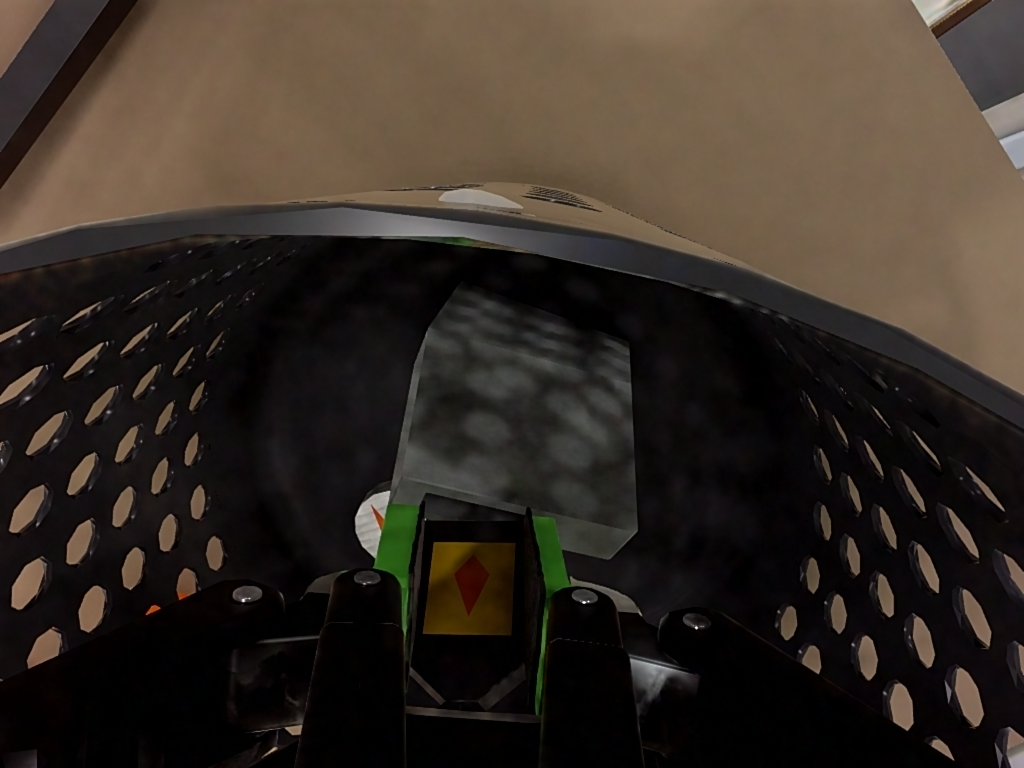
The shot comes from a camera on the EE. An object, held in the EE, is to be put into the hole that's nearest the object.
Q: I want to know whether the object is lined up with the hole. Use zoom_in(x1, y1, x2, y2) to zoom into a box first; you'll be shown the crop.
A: zoom_in(270, 300, 690, 720)
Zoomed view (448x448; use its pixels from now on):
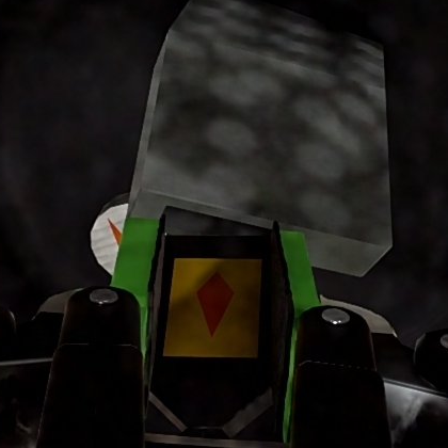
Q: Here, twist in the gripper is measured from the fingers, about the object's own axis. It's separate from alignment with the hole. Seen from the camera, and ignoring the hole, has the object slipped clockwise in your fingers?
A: No
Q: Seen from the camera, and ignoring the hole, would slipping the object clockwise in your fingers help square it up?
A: Yes
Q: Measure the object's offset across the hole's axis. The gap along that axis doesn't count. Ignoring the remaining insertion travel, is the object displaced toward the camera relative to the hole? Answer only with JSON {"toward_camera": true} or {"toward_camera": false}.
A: {"toward_camera": true}
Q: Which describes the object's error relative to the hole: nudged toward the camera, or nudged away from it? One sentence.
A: It's nudged toward the camera.
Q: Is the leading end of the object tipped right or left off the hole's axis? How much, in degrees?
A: left, 1°
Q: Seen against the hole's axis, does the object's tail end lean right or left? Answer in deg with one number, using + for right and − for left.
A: +1
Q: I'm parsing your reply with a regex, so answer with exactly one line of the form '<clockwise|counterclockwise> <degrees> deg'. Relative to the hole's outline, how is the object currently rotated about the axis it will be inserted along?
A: counterclockwise 22 deg
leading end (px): (221, 243)
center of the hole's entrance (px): (226, 229)
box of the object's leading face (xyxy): [161, 234, 280, 253]
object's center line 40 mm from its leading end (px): (207, 425)
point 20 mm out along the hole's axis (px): (218, 306)
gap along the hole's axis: 9.6 mm
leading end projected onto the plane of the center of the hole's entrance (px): (225, 206)
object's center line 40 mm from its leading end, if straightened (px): (203, 426)
